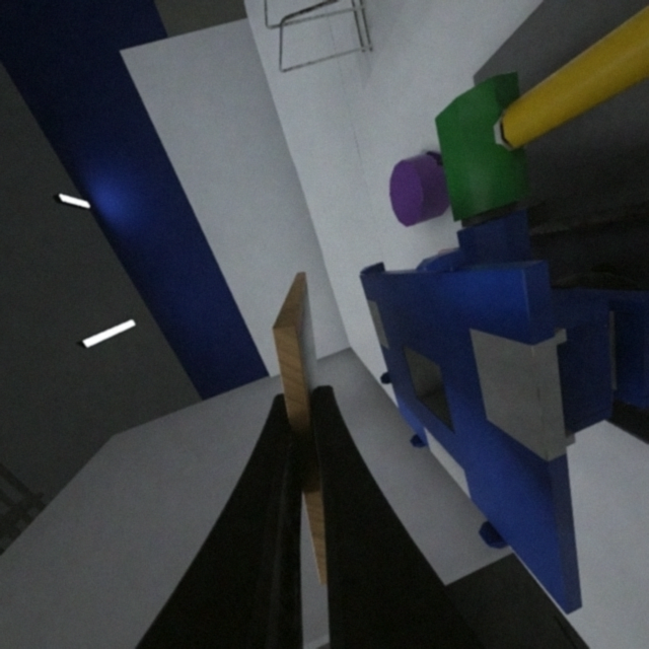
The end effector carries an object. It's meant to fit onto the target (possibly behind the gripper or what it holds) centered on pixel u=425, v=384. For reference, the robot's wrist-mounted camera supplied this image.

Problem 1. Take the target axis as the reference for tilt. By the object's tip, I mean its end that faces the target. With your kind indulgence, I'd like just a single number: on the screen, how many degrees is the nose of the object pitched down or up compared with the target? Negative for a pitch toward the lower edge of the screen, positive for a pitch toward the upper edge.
-14°

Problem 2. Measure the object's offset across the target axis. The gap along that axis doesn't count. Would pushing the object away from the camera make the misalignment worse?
Yes

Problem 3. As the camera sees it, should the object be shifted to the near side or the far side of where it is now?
the near side

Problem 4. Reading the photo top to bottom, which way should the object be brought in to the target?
Toward the bottom
